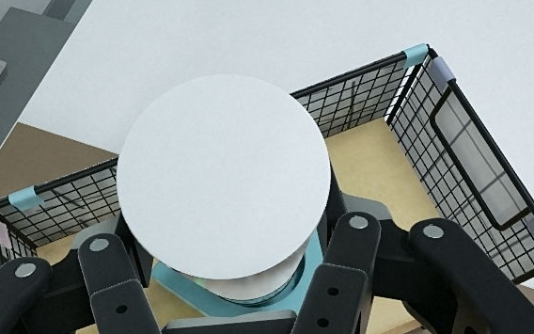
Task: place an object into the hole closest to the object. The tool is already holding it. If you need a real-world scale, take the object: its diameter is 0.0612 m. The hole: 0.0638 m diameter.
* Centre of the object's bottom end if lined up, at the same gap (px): [253, 251]
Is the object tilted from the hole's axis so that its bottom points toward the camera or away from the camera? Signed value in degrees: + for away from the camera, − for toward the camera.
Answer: 9
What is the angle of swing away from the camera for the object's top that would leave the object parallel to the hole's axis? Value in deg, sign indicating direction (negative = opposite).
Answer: 9
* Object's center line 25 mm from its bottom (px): [245, 248]
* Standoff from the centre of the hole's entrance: 10.5 mm
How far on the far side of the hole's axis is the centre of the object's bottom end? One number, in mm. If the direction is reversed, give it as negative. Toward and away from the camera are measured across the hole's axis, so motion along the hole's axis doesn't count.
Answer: -0.4
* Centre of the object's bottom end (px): [247, 253]
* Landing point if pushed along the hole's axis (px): [248, 258]
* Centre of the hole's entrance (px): [254, 256]
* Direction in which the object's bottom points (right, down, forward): [0.01, 0.24, 0.97]
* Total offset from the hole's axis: 4.0 mm
